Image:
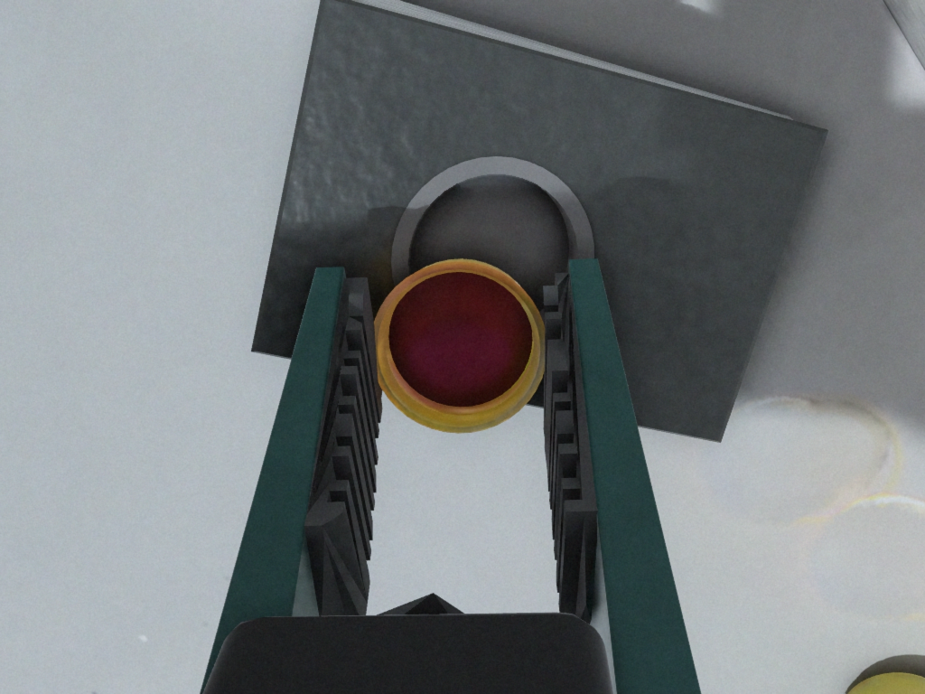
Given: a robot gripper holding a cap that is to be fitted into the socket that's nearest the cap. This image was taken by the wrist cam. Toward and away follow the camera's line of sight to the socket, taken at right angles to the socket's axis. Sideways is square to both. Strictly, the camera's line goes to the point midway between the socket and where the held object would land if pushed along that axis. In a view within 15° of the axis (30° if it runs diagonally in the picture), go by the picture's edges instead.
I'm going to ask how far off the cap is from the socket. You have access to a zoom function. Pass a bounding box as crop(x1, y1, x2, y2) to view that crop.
crop(290, 70, 740, 520)
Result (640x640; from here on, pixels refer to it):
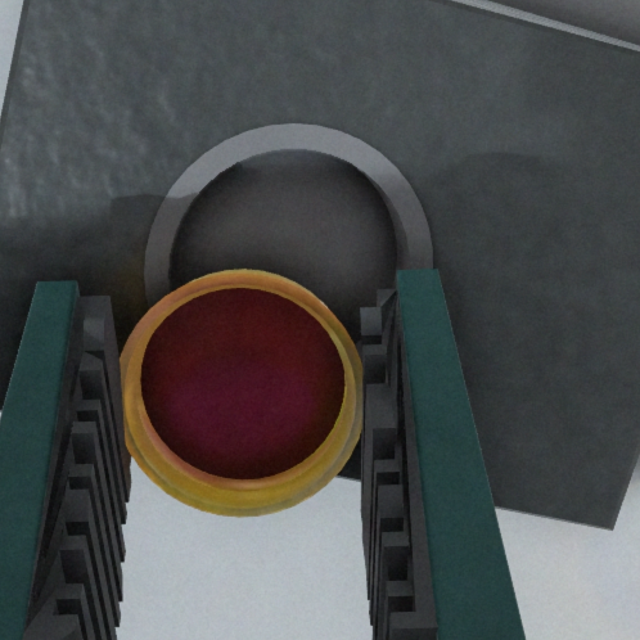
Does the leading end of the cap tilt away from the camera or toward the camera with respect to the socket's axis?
Away
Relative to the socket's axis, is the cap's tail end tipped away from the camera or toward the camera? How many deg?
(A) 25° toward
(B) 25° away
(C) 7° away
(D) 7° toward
D
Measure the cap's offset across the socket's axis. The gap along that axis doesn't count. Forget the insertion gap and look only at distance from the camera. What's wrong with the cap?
Too far from the camera.
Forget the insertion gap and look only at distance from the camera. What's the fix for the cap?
Move it toward the camera.
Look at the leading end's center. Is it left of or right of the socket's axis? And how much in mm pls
Left, 10.6 mm
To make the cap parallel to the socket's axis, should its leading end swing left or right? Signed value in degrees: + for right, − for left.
-7
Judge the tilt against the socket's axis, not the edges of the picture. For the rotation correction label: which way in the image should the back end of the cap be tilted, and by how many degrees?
Right, 7°
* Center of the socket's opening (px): [290, 271]
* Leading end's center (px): [243, 376]
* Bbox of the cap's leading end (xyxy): [135, 267, 353, 479]
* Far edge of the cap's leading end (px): [296, 467]
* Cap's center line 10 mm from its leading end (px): [239, 398]
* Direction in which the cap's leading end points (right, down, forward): [0.04, -0.25, 0.97]
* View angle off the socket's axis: 15°
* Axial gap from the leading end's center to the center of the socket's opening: 4.0 mm
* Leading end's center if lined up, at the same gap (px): [296, 279]
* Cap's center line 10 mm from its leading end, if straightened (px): [255, 402]
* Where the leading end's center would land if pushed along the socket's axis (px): [239, 366]
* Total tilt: 10°
